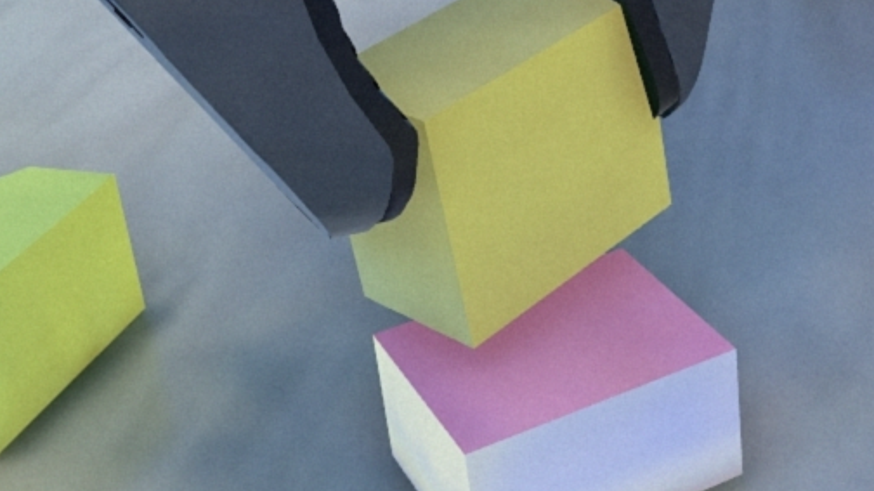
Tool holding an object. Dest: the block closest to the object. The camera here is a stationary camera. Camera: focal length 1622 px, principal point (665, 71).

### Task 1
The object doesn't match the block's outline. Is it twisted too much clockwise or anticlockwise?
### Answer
anticlockwise

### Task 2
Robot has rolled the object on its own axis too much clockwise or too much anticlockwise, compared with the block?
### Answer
anticlockwise

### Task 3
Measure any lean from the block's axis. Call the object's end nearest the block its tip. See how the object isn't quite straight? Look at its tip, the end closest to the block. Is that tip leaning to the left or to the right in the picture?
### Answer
Right

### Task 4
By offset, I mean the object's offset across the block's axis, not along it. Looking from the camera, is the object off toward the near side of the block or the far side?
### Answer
Far side

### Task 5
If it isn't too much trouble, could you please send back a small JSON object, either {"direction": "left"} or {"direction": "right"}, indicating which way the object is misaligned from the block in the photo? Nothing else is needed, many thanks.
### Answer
{"direction": "left"}

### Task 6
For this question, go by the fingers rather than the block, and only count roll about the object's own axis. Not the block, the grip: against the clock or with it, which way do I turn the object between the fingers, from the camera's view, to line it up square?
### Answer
with

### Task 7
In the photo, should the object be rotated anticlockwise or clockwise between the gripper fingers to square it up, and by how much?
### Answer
It should be rotated 19° clockwise between the fingers.

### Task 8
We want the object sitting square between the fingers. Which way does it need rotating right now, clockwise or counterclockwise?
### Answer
It needs rotating clockwise, by 19°.

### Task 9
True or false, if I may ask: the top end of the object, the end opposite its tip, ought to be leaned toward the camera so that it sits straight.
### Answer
False

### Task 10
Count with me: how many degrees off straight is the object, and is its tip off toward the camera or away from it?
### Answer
3 degrees, away from the camera.

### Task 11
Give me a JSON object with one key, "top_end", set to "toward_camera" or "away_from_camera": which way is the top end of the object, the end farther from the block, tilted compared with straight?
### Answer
{"top_end": "toward_camera"}
